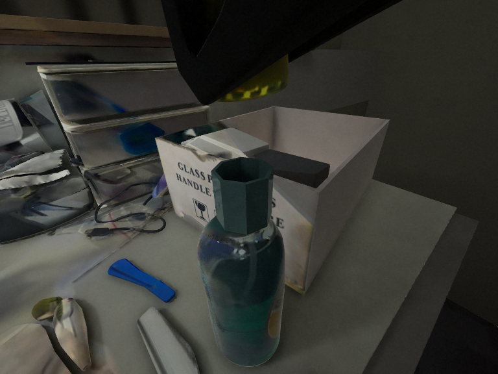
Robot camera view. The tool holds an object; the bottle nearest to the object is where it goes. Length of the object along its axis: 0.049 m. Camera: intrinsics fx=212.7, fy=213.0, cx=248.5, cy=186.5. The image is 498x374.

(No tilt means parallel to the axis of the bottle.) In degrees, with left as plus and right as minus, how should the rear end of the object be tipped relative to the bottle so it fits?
-7°
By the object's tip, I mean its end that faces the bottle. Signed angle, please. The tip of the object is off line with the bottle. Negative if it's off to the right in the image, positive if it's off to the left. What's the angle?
-7°
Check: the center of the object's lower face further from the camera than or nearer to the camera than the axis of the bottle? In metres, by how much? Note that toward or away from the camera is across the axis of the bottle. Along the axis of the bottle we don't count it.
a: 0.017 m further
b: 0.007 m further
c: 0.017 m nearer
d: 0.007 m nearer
b
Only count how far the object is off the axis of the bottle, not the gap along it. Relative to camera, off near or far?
Far
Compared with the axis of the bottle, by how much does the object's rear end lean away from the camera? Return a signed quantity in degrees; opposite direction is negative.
-5
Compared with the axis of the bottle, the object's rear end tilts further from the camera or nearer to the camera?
Nearer
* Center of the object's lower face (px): [246, 90]
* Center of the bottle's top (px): [242, 168]
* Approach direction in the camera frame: [0.02, 0.86, 0.51]
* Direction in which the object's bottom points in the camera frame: [0.13, 0.81, 0.58]
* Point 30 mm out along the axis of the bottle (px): [239, 80]
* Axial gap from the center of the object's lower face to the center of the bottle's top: 0.026 m
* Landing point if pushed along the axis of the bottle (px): [247, 161]
